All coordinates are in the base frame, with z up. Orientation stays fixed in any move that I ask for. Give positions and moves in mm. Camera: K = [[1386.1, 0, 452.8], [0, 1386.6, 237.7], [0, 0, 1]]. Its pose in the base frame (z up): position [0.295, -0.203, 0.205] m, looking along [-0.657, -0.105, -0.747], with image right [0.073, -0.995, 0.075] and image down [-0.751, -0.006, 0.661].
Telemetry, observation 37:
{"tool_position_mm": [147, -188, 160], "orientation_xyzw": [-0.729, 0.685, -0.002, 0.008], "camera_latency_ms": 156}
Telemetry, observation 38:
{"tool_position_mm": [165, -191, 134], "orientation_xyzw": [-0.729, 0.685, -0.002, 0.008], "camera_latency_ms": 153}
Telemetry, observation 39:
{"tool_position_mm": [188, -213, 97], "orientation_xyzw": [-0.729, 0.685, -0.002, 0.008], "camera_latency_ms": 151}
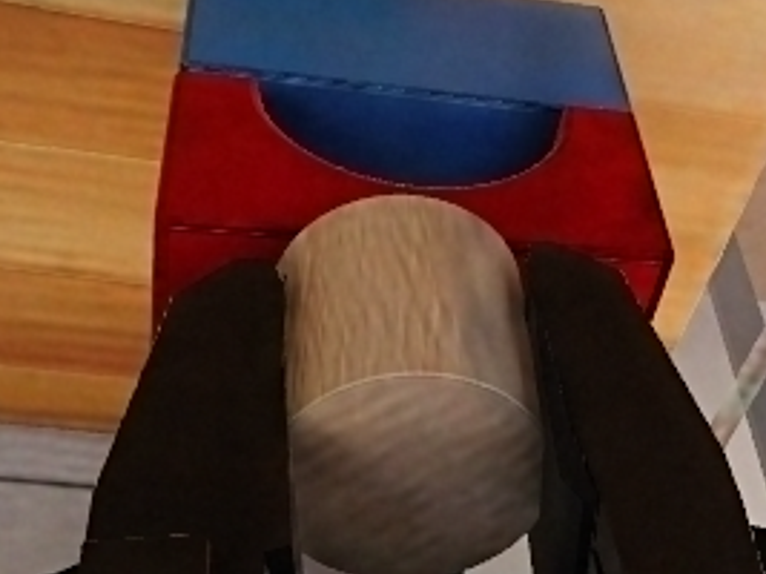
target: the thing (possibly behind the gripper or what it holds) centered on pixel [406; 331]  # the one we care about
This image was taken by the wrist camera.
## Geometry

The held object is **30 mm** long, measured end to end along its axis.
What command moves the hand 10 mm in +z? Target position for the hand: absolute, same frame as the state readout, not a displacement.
[188, -213, 107]

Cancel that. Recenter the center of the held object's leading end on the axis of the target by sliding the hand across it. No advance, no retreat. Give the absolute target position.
[178, -215, 97]

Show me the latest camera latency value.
151 ms

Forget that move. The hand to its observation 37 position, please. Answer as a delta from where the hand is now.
[-41, 25, 63]
